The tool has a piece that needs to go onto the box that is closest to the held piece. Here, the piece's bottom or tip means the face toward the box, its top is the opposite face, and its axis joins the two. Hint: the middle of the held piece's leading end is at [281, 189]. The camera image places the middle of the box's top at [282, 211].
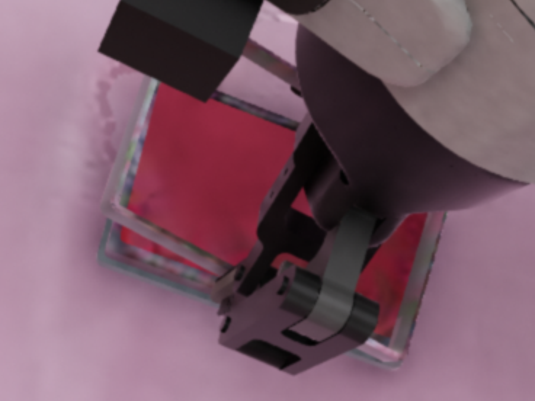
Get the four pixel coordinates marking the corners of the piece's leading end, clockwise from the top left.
[170, 4], [444, 174], [388, 364], [79, 207]

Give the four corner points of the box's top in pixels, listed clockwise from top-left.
[159, 65], [451, 179], [408, 360], [90, 248]

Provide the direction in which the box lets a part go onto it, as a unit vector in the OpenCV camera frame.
[-0.30, 0.31, 0.90]

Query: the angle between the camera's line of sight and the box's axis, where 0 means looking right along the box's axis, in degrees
23°

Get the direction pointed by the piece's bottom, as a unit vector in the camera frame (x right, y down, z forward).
[-0.53, 0.19, 0.83]

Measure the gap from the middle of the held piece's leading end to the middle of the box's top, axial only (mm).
21.7 mm

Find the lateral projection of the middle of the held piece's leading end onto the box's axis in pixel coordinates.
[298, 194]

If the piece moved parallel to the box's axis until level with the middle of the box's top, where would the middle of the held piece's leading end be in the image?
[266, 206]

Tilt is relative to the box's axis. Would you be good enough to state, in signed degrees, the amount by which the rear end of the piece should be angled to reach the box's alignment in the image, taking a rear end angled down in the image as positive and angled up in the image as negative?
-5°

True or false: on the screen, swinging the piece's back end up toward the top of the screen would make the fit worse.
False

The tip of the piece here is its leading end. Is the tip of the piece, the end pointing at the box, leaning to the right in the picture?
No

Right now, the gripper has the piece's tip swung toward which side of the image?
Left

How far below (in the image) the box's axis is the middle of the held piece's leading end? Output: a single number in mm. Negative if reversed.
-1.5

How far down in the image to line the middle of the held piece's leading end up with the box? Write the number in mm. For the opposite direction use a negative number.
1.5

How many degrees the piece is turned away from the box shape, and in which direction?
3° clockwise

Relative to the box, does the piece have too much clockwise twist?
Yes.
